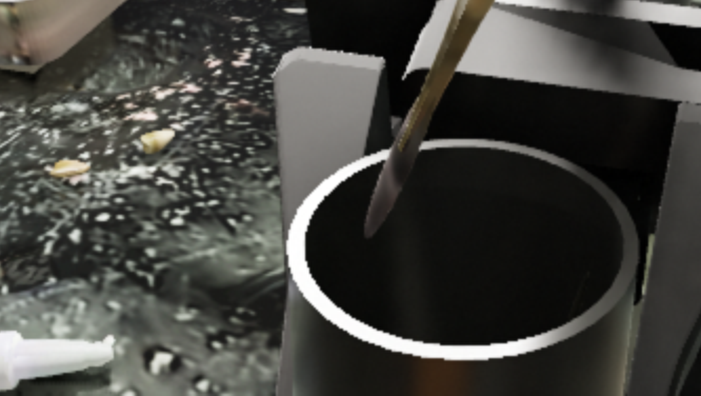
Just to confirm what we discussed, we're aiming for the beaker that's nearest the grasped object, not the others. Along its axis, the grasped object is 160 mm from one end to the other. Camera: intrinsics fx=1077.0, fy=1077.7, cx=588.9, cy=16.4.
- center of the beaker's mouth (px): (467, 233)
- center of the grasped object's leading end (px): (364, 236)
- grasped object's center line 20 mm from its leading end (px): (415, 125)
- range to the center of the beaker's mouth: 14.7 cm
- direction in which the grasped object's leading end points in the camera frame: [-0.41, 0.77, 0.49]
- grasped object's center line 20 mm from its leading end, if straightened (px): (363, 104)
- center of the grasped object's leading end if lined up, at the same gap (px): (467, 230)
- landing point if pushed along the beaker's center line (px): (364, 239)
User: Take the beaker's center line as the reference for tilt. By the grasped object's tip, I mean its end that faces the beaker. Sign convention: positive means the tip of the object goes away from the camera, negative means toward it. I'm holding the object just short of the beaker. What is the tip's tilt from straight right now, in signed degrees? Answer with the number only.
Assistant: 9
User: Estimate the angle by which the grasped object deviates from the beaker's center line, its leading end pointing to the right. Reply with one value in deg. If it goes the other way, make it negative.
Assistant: -18
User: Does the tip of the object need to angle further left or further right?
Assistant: Further right
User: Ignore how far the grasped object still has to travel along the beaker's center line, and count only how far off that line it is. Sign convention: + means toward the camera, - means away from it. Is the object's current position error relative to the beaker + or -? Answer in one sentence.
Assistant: The error is +.
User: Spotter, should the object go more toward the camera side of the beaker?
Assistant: No
